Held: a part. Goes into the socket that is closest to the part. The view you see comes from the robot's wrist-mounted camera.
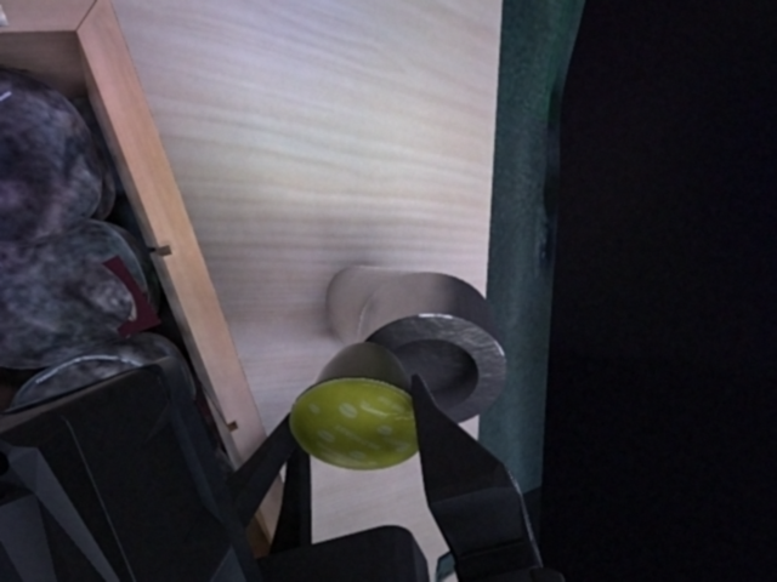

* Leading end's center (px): [366, 365]
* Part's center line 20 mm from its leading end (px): [362, 398]
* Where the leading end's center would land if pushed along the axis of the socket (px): [366, 364]
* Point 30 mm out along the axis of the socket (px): [431, 430]
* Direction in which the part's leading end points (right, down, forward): [0.03, -0.55, 0.84]
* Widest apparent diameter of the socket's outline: 99 px
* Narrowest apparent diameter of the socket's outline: 73 px
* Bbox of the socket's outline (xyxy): [379, 338, 478, 411]
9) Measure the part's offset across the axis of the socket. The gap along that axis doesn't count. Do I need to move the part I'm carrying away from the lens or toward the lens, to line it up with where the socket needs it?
I need to move it away from the lens.
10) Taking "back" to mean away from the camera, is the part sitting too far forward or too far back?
too far forward
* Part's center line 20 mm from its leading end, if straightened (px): [361, 398]
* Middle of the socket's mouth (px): [428, 377]
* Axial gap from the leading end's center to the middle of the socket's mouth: 0 mm
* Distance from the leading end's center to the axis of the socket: 29 mm
